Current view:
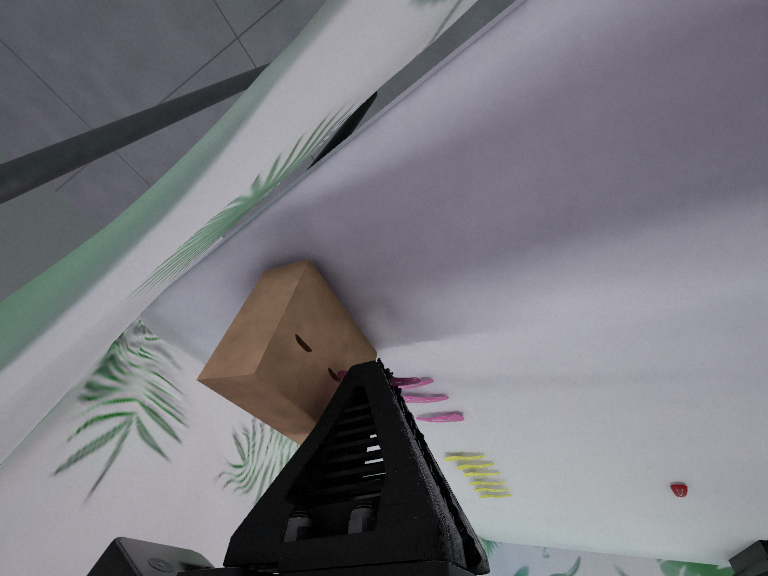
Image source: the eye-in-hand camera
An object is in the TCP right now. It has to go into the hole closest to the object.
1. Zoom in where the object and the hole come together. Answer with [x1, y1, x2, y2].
[280, 290, 430, 440]
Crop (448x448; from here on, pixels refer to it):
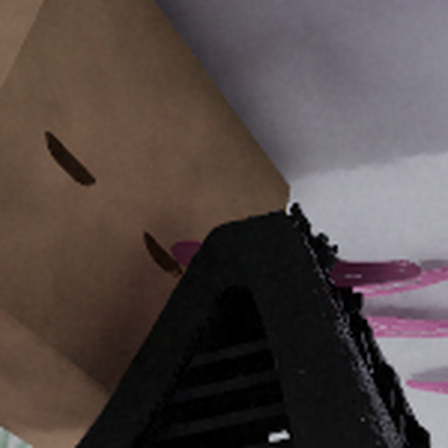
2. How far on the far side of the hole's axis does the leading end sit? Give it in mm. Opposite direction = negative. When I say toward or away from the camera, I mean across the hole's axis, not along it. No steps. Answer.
-1.9
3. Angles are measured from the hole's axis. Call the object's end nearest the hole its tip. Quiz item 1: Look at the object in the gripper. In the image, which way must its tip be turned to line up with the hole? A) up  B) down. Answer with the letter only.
B
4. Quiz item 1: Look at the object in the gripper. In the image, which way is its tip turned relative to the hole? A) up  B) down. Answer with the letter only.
A
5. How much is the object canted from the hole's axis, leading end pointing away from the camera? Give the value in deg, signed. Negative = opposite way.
5
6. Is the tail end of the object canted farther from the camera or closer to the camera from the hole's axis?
closer
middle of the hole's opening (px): (162, 258)
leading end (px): (175, 259)
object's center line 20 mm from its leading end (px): (275, 266)
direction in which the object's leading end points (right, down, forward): [-0.88, 0.08, 0.47]
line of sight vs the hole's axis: 57°
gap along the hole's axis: 3.9 mm
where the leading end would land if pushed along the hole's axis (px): (156, 260)
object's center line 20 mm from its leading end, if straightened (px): (279, 250)
